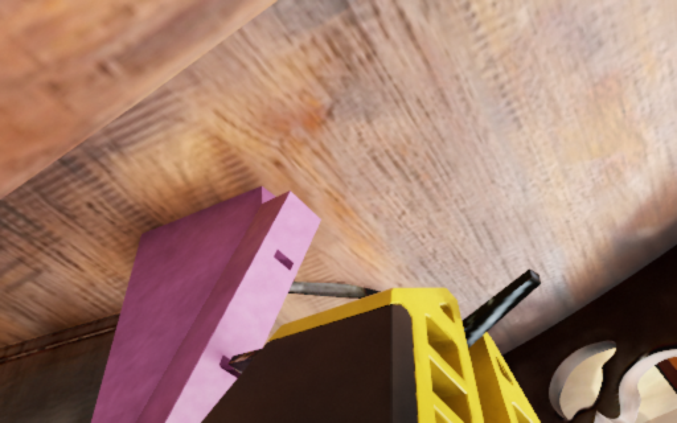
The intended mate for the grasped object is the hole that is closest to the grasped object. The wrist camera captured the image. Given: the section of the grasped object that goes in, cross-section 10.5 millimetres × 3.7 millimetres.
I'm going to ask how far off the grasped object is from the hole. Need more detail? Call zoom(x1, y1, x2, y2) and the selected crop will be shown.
zoom(170, 283, 310, 423)
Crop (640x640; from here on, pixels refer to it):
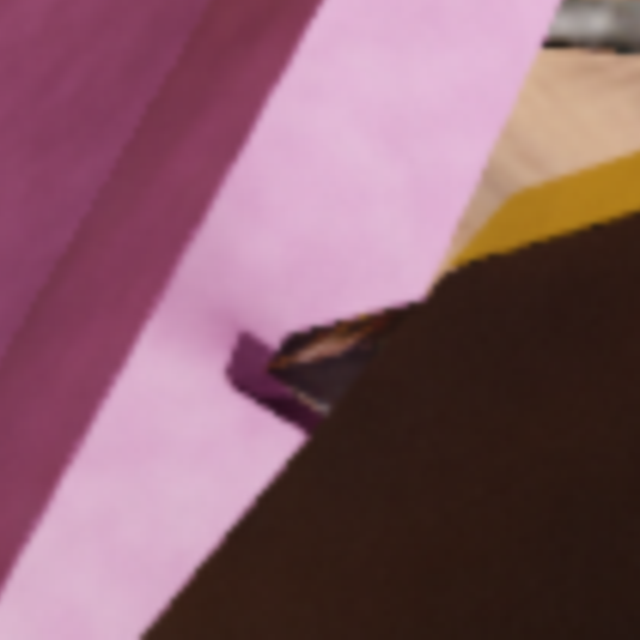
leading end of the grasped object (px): (311, 380)
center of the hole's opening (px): (279, 385)
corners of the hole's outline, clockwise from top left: (243, 328), (339, 391), (315, 441), (217, 378)
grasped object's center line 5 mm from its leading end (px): (337, 378)
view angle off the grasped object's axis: 26°
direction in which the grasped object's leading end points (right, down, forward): [-0.60, 0.29, 0.74]
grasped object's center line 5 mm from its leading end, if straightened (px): (343, 378)
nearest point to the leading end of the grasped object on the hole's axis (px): (305, 383)
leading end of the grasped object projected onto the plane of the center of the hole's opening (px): (285, 382)
